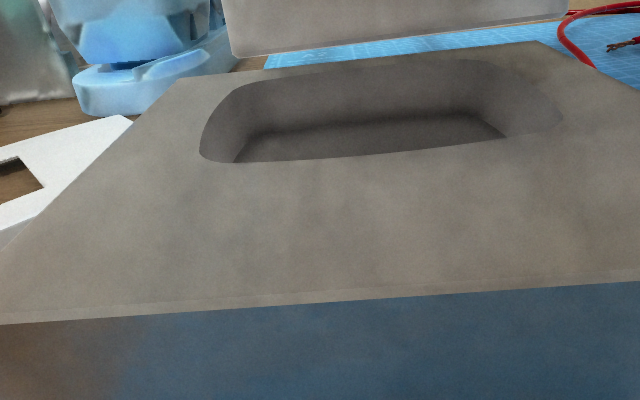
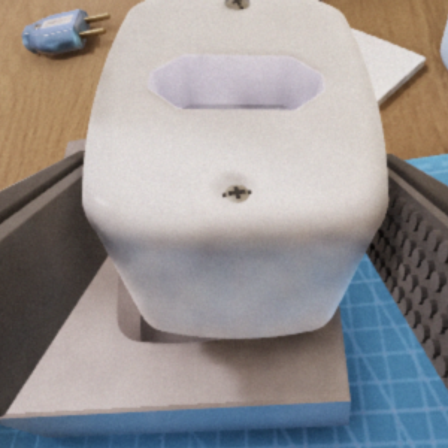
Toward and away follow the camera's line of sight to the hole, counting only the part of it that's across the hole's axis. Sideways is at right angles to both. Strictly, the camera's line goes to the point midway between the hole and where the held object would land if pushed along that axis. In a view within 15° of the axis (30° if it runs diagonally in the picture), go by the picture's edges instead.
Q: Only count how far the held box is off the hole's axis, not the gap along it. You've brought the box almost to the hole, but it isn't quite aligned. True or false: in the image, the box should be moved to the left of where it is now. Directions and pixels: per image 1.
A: True

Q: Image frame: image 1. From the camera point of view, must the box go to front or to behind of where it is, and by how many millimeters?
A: To front, 15.2 mm

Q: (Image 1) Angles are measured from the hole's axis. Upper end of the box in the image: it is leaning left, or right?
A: left

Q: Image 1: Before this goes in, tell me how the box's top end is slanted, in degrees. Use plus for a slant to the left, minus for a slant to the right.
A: +2°

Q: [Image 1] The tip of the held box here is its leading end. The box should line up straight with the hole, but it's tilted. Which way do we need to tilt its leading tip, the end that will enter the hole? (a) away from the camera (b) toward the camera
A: a

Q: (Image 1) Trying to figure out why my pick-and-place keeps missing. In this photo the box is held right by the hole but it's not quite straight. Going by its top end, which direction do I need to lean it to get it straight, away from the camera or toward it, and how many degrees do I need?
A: Toward the camera, 12°

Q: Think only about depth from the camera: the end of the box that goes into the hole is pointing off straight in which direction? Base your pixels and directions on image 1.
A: Toward the camera
